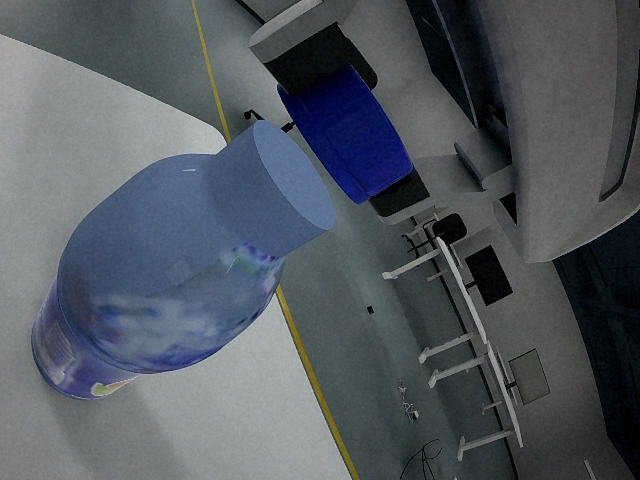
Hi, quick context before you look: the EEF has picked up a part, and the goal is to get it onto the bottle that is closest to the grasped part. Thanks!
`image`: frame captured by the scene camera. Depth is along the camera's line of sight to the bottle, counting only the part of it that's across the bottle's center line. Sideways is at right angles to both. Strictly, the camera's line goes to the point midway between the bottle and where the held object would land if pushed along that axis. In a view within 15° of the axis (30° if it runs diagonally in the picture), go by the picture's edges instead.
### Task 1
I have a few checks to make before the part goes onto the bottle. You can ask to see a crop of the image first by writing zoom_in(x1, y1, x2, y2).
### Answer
zoom_in(210, 60, 430, 280)
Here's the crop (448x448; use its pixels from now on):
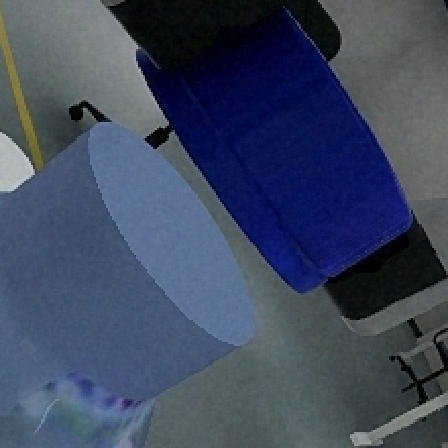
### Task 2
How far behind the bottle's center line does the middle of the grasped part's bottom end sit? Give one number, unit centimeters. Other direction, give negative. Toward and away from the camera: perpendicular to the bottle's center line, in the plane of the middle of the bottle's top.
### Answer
+0.60
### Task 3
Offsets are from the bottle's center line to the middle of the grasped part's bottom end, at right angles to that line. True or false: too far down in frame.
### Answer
False
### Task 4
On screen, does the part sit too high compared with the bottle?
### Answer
Yes
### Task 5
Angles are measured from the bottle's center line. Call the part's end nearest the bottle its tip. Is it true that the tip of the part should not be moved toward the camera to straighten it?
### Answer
Yes
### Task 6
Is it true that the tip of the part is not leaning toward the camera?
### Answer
No
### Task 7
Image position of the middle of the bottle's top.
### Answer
[179, 228]
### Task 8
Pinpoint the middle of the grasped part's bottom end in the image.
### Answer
[224, 169]
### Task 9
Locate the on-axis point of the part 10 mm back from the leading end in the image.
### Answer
[285, 129]
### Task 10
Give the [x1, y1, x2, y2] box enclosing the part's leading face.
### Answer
[133, 50, 304, 295]
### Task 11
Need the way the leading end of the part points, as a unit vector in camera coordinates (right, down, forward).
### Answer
[-0.82, 0.50, 0.28]
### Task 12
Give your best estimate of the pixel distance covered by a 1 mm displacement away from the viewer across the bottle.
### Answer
2.5
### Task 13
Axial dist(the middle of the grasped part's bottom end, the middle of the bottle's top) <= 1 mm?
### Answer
no
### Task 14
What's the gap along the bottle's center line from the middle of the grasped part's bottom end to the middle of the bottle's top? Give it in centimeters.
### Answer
0.81 cm
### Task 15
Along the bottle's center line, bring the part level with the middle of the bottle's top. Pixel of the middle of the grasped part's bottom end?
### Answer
[177, 202]
